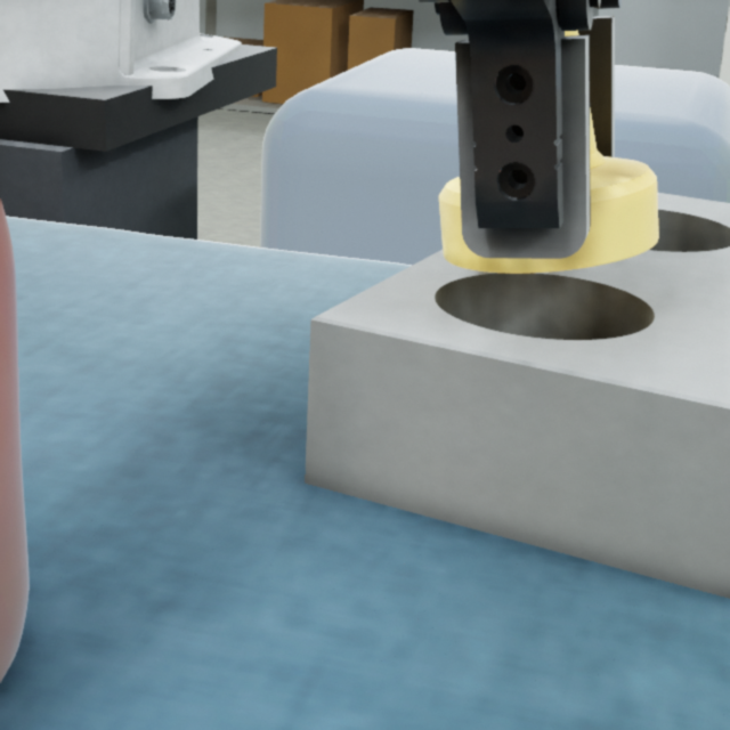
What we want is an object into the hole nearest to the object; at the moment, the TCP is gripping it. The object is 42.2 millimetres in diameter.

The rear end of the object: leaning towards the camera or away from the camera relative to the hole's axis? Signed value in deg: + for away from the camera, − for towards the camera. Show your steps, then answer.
If it were straight, the object would be seen about 75° from end-on
It's seen about 77° from end-on
Its rear end leans 77 - 75 = 2° away from the camera, so its leading end points towards the camera
So: 2
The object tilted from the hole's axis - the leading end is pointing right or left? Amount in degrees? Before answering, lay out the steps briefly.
Leading end at x=550, y=248
10 mm back along its center line: x=545, y=198
If it were straight, that would be at x=555, y=198
The difference has a component of 9.8 px left
At about 5.21 px/mm, that's 9.8 / 5.21 = 1.9 mm
Its rear end leans asin(1.9 / 10) = 11° that way, so its leading end points right
So: right, 11°
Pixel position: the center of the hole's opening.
x=544, y=304
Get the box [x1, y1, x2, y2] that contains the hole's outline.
[434, 272, 654, 339]
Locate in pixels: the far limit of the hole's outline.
x=547, y=274
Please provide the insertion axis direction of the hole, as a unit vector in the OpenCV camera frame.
[-0.05, 0.94, 0.35]
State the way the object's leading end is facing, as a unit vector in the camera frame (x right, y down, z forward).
[0.13, 0.95, 0.29]
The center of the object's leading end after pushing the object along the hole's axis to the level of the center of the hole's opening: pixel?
x=545, y=303
